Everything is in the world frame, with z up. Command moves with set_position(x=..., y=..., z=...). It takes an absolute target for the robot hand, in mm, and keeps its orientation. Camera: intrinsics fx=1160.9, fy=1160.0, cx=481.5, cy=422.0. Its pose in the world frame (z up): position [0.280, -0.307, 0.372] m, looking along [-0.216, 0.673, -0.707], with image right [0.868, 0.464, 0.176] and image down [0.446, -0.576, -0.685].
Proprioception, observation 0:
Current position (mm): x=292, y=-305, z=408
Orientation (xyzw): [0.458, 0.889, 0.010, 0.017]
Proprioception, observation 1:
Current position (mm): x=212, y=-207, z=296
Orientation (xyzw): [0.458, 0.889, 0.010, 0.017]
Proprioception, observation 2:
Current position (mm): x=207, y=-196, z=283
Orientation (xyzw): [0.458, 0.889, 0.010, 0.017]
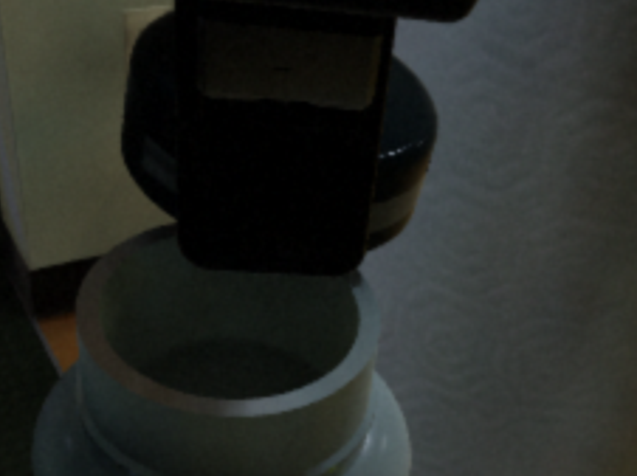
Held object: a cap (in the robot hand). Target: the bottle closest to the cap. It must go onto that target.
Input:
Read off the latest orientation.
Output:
[0.458, 0.889, 0.010, 0.017]
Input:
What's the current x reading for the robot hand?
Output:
207 mm
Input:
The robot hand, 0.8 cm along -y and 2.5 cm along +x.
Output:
set_position(x=232, y=-204, z=283)
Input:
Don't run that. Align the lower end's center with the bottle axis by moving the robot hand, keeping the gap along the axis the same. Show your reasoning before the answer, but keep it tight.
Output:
Now at x=207, y=-196, z=283
Move by x=9, y=-21, z=0
x: 207 + 9 = 216
y: -196 - 21 = -217
z: 283 + 0 = 283
=> set_position(x=216, y=-217, z=283)
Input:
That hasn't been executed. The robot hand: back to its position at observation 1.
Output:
set_position(x=212, y=-207, z=296)
